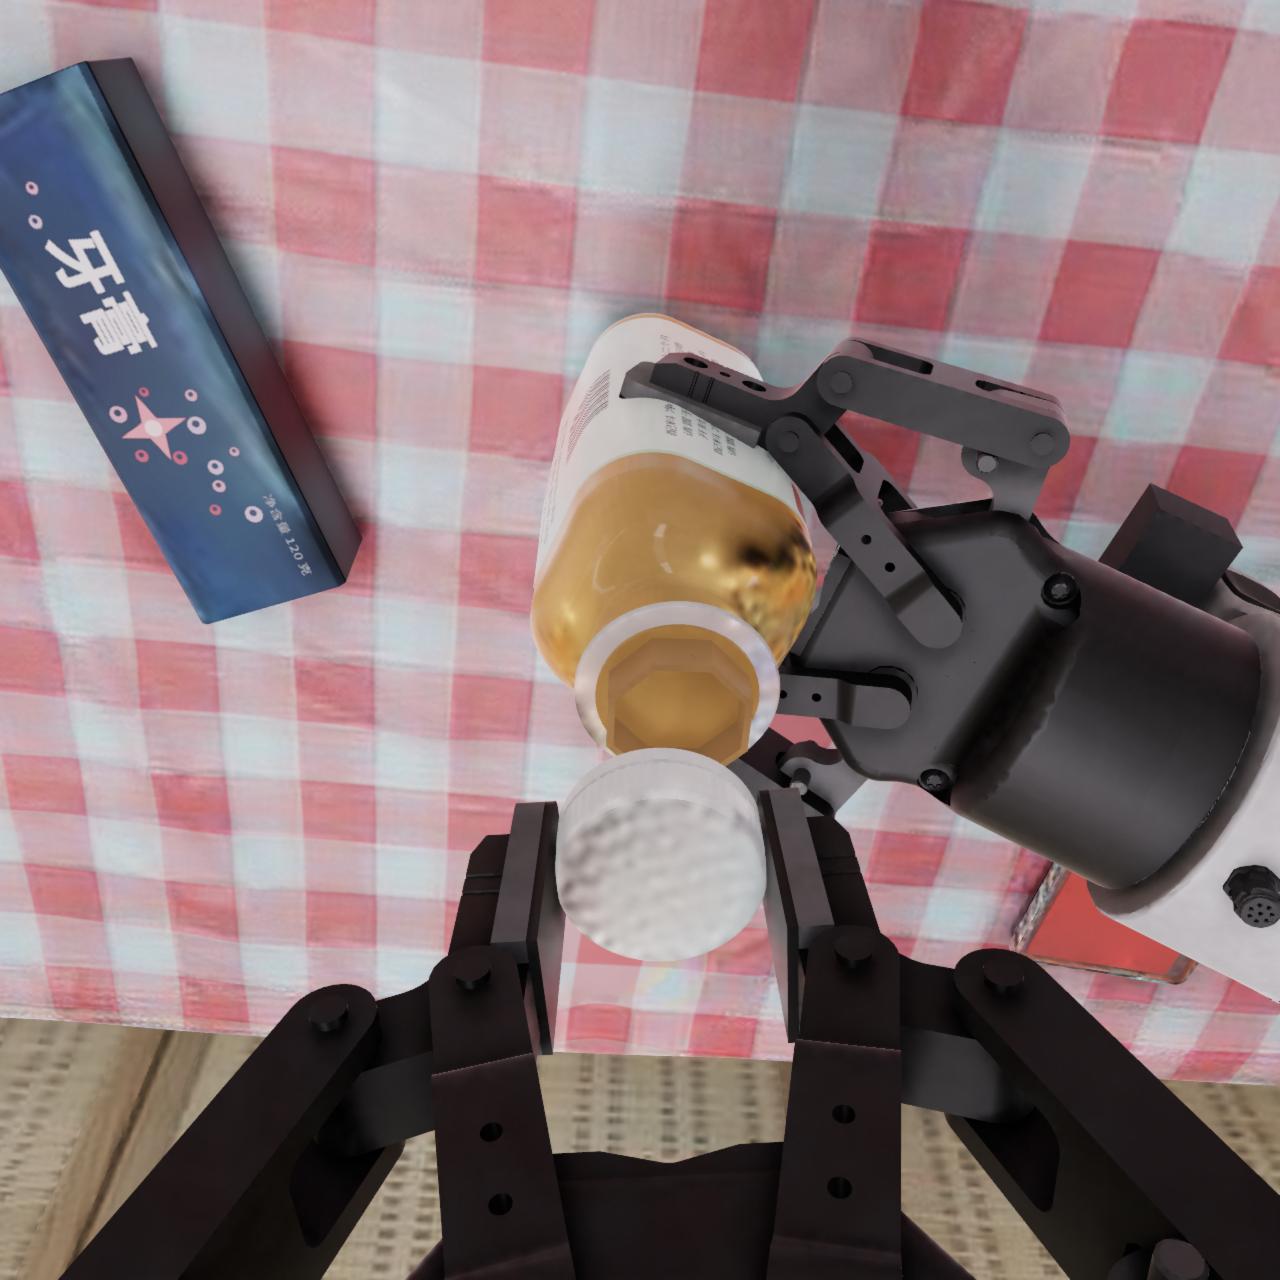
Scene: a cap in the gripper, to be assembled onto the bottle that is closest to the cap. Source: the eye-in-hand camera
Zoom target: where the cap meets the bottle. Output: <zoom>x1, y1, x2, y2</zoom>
<zoom>460, 530, 920, 990</zoom>
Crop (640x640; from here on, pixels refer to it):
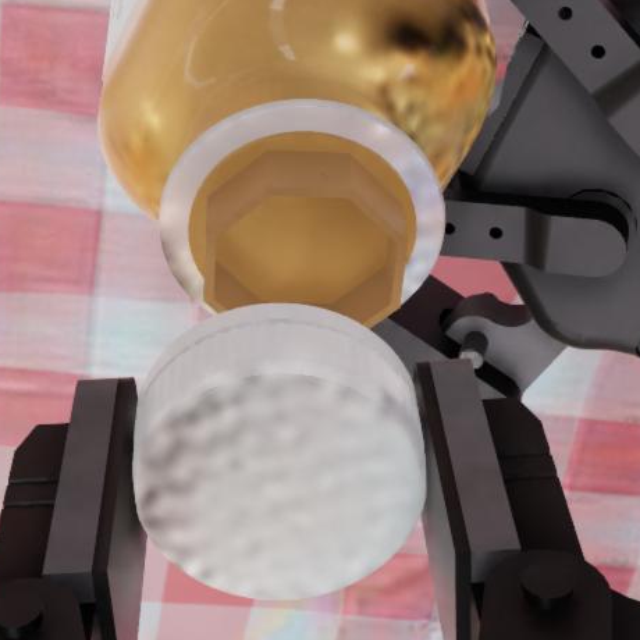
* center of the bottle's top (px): [304, 272]
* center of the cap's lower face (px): [277, 422]
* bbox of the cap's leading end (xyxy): [135, 301, 419, 534]
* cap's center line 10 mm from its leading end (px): [279, 472]
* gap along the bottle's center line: 29.3 mm
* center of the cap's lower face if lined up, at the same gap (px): [311, 411]
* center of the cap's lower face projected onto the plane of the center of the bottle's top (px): [274, 283]

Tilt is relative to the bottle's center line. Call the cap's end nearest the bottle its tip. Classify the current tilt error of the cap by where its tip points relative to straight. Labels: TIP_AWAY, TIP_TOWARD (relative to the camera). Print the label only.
TIP_AWAY

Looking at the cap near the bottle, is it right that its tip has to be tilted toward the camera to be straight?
Yes

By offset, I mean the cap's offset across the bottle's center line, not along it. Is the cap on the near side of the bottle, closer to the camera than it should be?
No

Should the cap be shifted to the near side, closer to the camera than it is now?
Yes
